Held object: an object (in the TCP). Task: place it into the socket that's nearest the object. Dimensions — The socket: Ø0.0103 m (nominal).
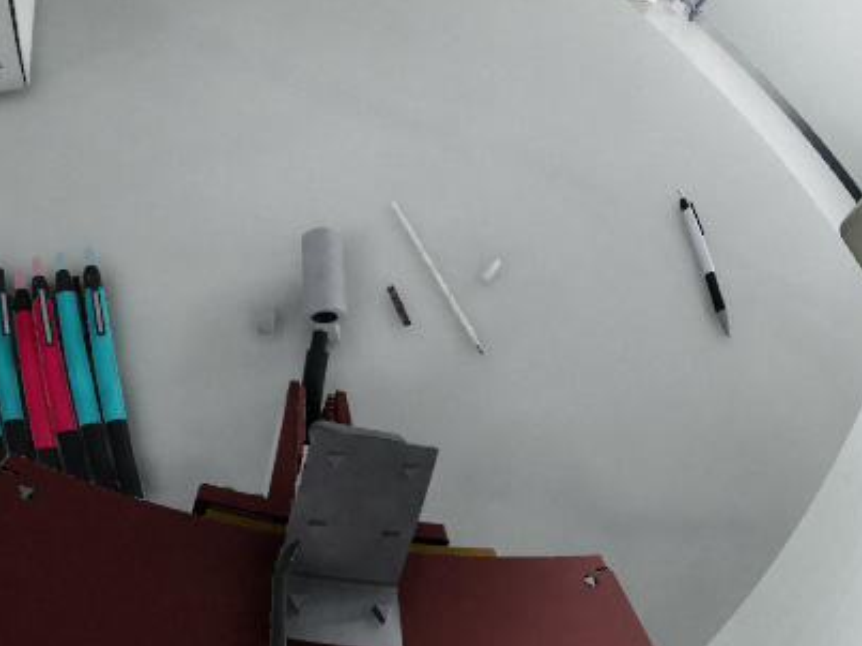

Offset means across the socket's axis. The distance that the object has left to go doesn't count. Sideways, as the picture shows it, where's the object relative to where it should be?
Too far left
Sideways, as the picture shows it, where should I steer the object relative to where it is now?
Further right
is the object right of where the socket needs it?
no
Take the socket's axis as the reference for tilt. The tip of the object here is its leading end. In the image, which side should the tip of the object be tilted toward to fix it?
Left
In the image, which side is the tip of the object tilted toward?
Right
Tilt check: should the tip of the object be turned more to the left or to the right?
left
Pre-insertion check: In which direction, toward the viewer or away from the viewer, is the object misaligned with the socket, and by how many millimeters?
Toward the viewer, 5.6 mm
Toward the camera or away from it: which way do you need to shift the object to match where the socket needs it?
Away
